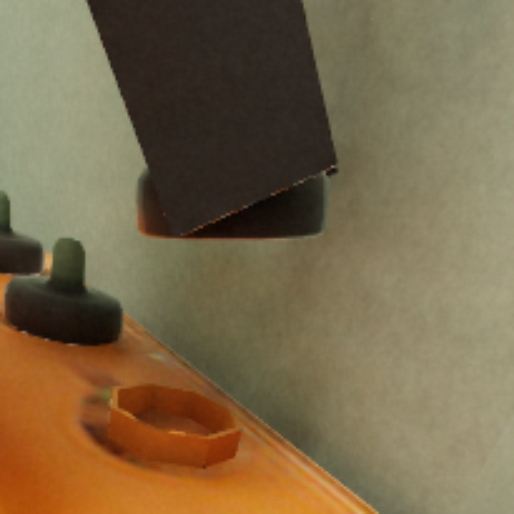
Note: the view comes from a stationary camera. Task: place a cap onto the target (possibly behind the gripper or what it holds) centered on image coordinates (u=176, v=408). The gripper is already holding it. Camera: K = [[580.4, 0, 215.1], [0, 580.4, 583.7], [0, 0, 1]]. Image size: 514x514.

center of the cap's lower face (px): [231, 234]
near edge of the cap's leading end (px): [231, 241]
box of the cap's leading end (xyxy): [137, 229, 326, 241]
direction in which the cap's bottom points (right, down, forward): [0.00, 0.83, 0.56]
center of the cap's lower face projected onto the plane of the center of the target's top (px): [195, 406]
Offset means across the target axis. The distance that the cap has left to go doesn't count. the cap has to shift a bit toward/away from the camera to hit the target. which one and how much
toward, 3.5 mm
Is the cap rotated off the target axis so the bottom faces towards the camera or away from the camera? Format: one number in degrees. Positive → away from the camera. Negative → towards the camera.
-2
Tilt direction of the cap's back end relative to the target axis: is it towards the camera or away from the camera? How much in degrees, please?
2° away
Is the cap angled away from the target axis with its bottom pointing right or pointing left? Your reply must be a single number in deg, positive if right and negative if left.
13
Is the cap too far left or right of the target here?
right
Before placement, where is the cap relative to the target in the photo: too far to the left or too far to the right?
It's too far to the right.
